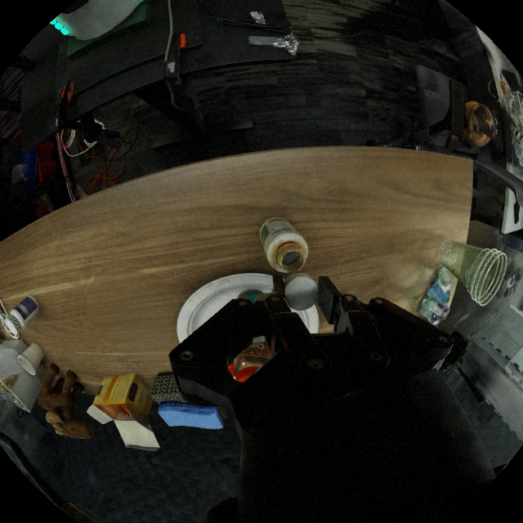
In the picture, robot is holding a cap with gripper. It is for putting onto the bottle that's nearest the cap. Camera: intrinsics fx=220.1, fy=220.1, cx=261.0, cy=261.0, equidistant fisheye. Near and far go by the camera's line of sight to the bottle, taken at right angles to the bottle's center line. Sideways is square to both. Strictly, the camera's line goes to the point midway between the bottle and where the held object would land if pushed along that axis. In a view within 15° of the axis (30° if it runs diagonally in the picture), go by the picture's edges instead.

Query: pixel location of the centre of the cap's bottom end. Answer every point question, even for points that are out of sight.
(298, 290)

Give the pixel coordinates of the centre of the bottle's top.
(292, 261)

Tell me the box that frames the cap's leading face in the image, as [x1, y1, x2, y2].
[281, 272, 316, 306]

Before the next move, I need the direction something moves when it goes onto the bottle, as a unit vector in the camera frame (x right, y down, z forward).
[-0.10, -0.39, 0.91]

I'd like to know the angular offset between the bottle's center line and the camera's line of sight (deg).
27

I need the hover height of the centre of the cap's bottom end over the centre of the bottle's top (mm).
31.7

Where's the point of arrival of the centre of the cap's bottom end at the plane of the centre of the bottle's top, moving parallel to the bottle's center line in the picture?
(290, 272)

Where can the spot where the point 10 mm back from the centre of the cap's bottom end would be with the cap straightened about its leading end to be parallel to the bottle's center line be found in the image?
(302, 296)

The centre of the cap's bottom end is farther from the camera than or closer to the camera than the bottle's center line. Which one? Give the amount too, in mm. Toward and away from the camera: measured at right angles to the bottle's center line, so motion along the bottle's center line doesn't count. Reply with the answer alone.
8.1 mm farther

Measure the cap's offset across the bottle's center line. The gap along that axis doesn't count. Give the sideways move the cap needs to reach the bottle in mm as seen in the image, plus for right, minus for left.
+6.9 mm

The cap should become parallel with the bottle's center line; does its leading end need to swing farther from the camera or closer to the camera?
Closer

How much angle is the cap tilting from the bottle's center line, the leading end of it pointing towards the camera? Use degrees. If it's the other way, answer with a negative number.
-15
